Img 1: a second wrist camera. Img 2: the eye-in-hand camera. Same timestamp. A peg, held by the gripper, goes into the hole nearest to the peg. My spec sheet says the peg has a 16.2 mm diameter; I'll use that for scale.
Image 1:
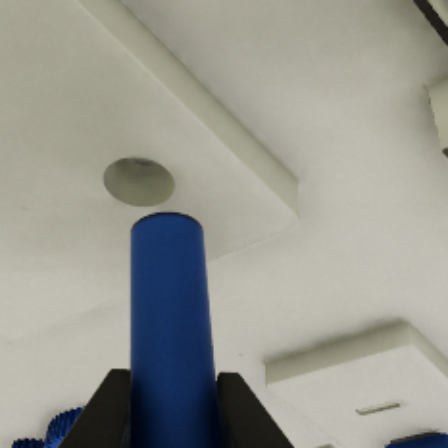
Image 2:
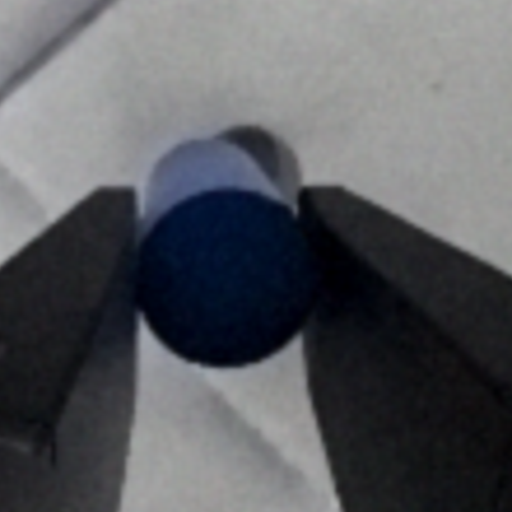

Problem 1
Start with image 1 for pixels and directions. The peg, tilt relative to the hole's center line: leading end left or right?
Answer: left
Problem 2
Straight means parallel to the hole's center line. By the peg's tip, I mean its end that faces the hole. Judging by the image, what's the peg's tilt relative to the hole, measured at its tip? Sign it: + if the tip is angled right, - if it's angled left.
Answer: -8°
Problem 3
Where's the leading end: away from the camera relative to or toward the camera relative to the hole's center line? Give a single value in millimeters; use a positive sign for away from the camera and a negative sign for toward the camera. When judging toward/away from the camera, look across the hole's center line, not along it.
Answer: 0
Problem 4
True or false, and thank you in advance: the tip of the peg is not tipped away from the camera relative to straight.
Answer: True
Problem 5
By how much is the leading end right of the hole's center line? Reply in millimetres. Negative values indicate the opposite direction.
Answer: +8
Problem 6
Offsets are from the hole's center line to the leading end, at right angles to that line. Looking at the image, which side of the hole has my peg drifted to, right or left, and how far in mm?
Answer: Right, 8 mm
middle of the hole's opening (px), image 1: [138, 183]
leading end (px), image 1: [166, 231]
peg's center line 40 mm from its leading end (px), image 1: [174, 420]
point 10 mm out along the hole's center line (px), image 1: [132, 216]
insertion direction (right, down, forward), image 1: [0.15, -0.63, 0.76]
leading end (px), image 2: [206, 199]
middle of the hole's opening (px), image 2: [245, 184]
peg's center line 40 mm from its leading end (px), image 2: [222, 260]
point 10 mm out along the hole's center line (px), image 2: [260, 199]
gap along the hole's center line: 12 mm
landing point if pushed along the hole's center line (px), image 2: [191, 179]
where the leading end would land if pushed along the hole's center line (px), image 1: [172, 189]
